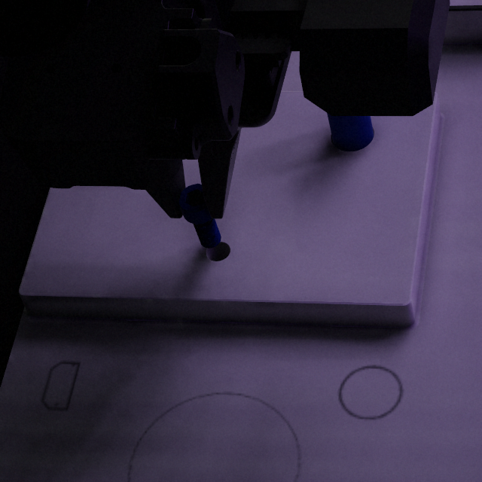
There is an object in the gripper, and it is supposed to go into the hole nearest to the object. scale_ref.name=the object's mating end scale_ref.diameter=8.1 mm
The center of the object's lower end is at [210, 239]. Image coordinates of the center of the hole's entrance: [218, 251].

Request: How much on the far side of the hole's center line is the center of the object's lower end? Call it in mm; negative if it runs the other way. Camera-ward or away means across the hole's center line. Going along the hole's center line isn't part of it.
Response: 3.0

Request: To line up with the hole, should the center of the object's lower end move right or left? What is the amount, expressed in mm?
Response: right, 1.3 mm

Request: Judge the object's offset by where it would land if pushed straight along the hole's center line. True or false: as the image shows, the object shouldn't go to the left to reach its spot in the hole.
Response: True

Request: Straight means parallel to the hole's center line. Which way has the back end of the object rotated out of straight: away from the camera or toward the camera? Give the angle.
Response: Toward the camera, 6°

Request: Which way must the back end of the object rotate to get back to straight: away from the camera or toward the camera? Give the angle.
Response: Away from the camera, 6°

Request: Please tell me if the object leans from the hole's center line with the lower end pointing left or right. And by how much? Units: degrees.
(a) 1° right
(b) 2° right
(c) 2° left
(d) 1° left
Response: b
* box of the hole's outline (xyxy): [206, 242, 229, 260]
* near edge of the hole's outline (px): [221, 260]
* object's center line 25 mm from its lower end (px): [197, 203]
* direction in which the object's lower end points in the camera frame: [0.19, 0.53, 0.82]
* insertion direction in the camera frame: [0.18, 0.62, 0.76]
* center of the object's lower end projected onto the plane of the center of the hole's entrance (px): [213, 246]
